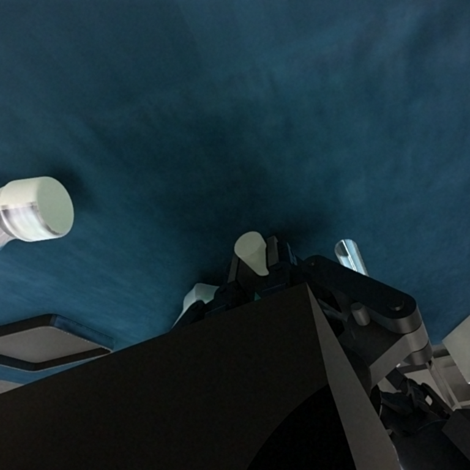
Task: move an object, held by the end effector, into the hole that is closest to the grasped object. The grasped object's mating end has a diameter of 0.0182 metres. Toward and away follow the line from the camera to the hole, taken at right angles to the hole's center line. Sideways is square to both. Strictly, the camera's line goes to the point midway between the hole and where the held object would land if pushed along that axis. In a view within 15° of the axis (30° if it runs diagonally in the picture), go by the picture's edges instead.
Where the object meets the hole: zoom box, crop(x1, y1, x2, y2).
crop(220, 220, 320, 320)
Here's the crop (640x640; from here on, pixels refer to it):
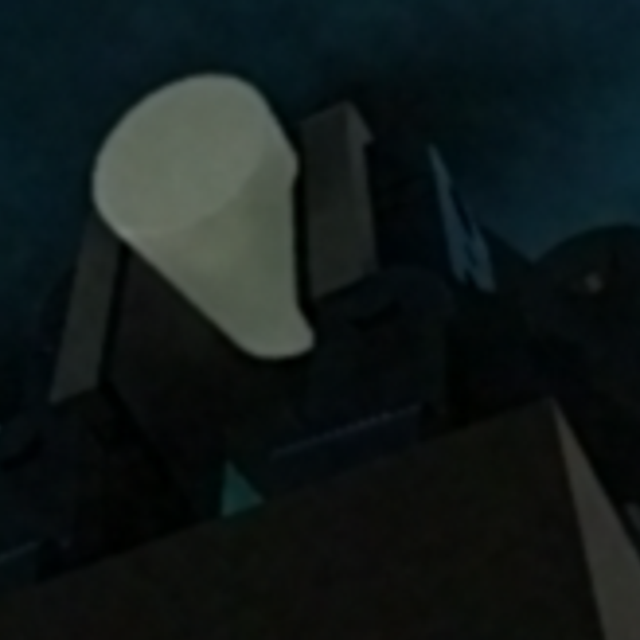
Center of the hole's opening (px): [359, 359]
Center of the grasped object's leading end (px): [292, 296]
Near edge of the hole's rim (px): [412, 417]
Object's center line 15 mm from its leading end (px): [231, 219]
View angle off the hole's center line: 35.5 degrees
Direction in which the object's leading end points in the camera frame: [0.49, 0.61, 0.63]
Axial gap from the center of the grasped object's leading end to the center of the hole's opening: 16.9 mm
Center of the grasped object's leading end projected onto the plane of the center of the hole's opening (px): [353, 363]
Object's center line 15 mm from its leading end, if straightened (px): [231, 229]
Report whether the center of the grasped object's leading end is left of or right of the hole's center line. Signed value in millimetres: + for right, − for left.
-0.8
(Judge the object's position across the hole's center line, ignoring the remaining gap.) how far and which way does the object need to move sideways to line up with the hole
0.8 mm right
